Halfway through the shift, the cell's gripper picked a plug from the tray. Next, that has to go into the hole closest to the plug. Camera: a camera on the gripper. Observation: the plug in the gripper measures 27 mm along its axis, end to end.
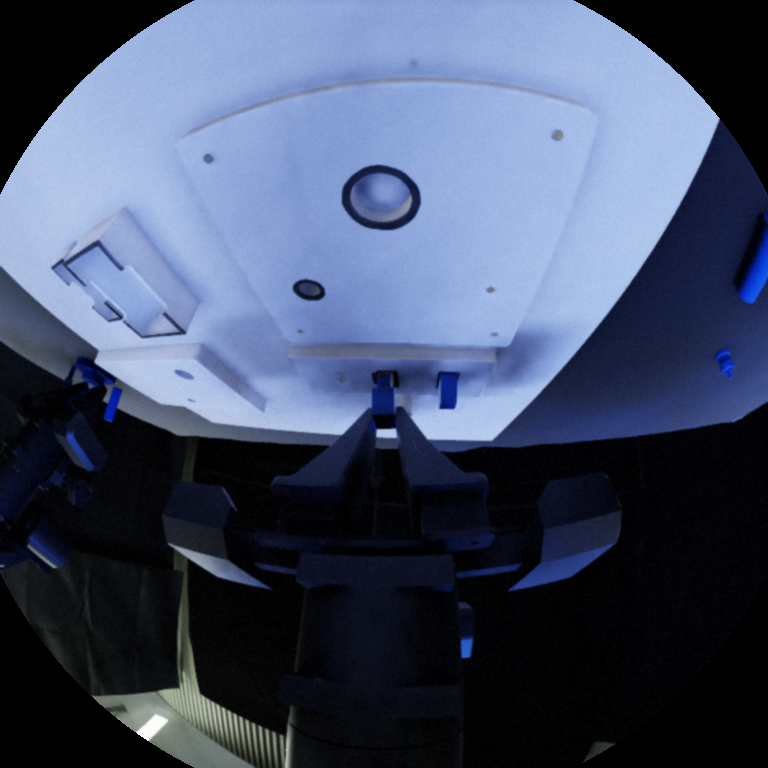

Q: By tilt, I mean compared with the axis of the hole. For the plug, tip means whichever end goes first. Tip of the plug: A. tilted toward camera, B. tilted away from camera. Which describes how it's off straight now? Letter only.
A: B
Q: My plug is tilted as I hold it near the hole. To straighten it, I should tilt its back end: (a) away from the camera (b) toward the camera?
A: a
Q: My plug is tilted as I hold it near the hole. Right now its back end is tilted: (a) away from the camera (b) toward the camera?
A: b
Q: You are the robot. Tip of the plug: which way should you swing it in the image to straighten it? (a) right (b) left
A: a
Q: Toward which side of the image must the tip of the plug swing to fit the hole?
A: Right
